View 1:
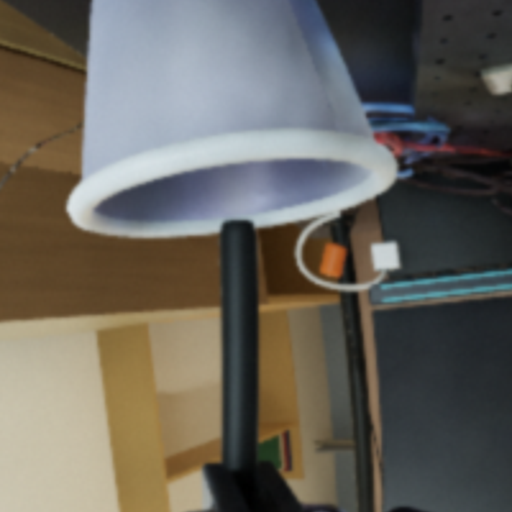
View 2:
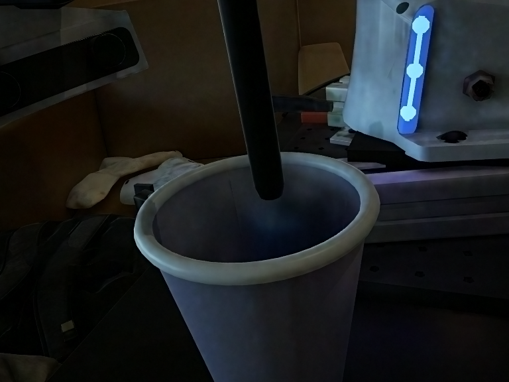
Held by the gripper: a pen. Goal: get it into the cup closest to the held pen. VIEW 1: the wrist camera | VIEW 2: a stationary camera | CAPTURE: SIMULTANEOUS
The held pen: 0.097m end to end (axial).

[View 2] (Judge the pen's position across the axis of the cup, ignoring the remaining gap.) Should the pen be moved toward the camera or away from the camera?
away from the camera

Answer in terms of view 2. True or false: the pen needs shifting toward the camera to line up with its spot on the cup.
False

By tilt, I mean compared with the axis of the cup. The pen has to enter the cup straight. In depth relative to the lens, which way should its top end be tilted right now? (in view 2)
Away from the lens

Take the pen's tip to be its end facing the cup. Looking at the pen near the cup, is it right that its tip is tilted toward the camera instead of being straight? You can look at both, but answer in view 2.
No

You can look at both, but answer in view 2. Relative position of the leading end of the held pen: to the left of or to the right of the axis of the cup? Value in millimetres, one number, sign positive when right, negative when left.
6.3

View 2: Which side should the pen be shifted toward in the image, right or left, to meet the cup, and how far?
Left, 6.3 mm
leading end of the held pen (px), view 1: (237, 222)
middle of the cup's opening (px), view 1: (235, 205)
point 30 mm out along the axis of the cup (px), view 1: (250, 315)
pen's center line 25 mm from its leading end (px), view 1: (239, 310)
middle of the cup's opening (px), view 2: (253, 197)
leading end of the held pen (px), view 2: (271, 193)
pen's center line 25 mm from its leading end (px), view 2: (260, 129)
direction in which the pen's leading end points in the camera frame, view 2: [0.16, 0.83, 0.54]
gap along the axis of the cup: 3.2 mm
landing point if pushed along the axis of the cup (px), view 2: (272, 201)
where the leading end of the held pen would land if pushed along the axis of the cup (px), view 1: (235, 211)
